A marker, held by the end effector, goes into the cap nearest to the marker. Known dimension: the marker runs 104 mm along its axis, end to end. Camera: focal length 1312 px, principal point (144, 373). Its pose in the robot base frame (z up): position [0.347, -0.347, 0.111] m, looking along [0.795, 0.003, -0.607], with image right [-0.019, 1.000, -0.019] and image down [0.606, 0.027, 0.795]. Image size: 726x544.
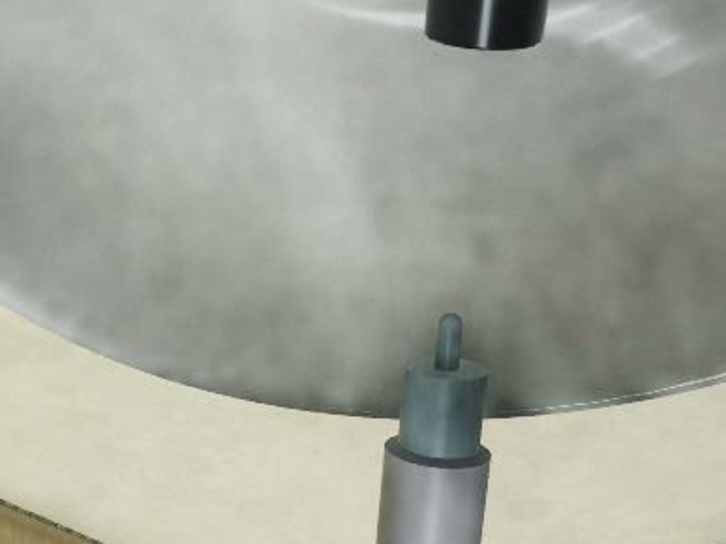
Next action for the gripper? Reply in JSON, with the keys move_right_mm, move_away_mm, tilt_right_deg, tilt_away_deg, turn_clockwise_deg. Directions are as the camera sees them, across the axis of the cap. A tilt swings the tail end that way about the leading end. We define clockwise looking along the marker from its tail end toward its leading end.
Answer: {"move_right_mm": -0.2, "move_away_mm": 3.0, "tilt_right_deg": -1, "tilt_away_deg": 10, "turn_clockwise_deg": 0}

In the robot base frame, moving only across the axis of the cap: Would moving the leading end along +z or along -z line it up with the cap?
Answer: -z

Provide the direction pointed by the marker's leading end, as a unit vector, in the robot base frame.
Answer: [-0.81, 0.00, -0.58]

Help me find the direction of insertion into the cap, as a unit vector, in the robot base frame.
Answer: [-0.90, -0.02, -0.44]

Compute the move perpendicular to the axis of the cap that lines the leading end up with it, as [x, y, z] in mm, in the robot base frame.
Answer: [1.3, 0.6, -2.7]
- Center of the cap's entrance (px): (482, 37)
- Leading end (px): (451, 312)
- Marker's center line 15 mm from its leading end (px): (439, 436)
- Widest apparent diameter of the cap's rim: 105 px
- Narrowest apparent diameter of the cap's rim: 22 px
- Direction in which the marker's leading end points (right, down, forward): [0.03, -0.96, -0.29]
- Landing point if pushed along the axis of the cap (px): (483, 43)
